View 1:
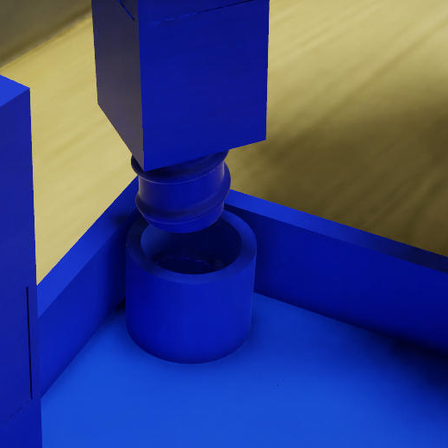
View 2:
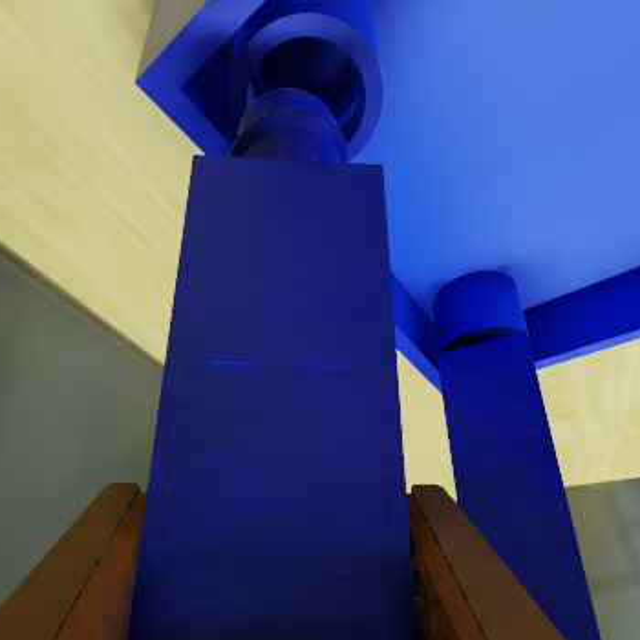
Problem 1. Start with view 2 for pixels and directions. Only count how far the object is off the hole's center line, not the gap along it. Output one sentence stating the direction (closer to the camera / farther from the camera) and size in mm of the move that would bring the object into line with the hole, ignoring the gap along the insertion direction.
Move it 1.4 mm closer to the camera.

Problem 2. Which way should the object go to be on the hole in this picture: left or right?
right

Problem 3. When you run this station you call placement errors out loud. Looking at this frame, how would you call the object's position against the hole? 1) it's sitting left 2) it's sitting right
1

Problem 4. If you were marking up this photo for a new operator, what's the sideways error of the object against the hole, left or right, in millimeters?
Left, 3.7 mm

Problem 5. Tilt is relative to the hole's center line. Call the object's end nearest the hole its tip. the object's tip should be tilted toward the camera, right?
no

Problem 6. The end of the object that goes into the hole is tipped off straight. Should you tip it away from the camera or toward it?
away

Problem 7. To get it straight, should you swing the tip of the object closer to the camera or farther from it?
farther
